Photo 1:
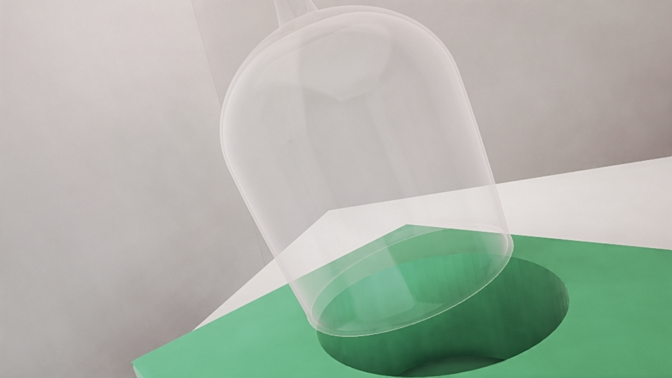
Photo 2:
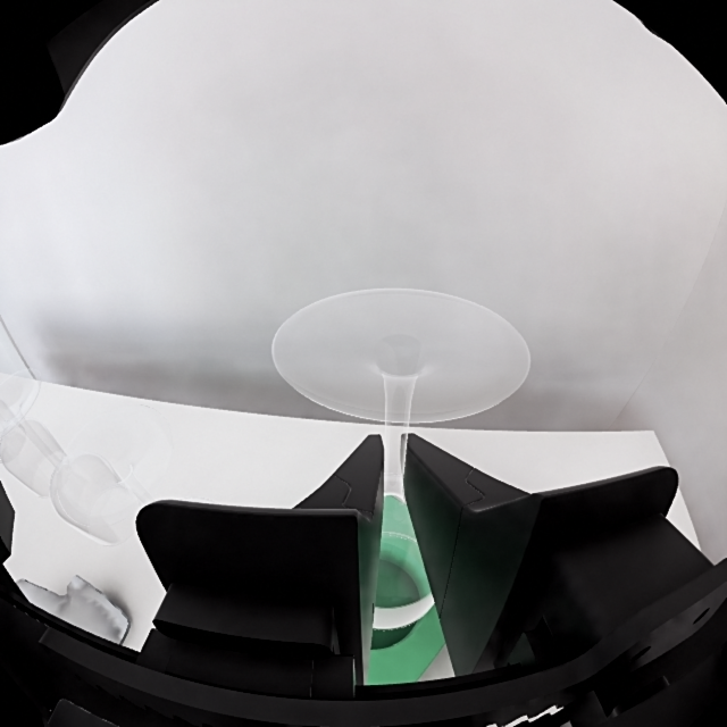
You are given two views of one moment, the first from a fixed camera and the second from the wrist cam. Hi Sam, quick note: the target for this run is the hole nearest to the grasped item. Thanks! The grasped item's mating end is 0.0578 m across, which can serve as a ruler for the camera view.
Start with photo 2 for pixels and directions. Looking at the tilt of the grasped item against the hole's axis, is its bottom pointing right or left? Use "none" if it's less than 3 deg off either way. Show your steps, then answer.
Bottom at [383, 579]
50 mm back along its center line: [389, 531]
If it were straight, that would be at [391, 551]
The difference has a component of 1.2 px left
At about 2.72 px/mm, that's 1.2 / 2.72 = 0.4 mm
Its tail end leans asin(0.4 / 50) = 0° that way
=> none

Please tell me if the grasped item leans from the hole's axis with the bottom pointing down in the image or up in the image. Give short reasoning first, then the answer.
Bottom at [383, 579]
50 mm back along its center line: [389, 531]
If it were straight, that would be at [391, 551]
The difference has a component of 20.4 px up in the image
At about 2.48 px/mm, that's 20.4 / 2.48 = 8.2 mm
Its tail end leans asin(8.2 / 50) = 9° that way, so its bottom points down in the image
=> Down

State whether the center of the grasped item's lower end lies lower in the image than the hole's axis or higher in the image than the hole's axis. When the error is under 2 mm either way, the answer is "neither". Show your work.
Bottom at [383, 579], hole at [371, 594]
Gap along the axis ≈ 5.4 mm
Pushed straight in, it lands at [383, 581]
Its miss has a component of 12.0 px up in the image
Scale that way ≈ 1.85 px/mm
Offset = 12.0 / 1.85 = 6.5 mm
=> Higher

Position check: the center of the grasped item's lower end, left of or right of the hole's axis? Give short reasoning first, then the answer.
Bottom at [383, 579], hole at [371, 594]
Gap along the axis ≈ 5.4 mm
Pushed straight in, it lands at [383, 581]
Its miss has a component of 12.0 px right
Scale that way ≈ 2.02 px/mm
Offset = 12.0 / 2.02 = 5.9 mm
=> Right
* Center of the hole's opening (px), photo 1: [434, 301]
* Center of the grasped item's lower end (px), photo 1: [406, 274]
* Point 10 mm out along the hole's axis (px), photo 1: [426, 263]
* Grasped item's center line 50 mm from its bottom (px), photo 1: [329, 89]
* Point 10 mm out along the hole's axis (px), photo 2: [372, 590]
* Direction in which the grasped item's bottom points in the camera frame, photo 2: [0.00, 0.84, 0.54]
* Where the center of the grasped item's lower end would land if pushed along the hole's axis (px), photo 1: [410, 293]

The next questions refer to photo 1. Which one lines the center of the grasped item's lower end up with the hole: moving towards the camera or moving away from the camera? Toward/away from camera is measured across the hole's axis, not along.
Towards
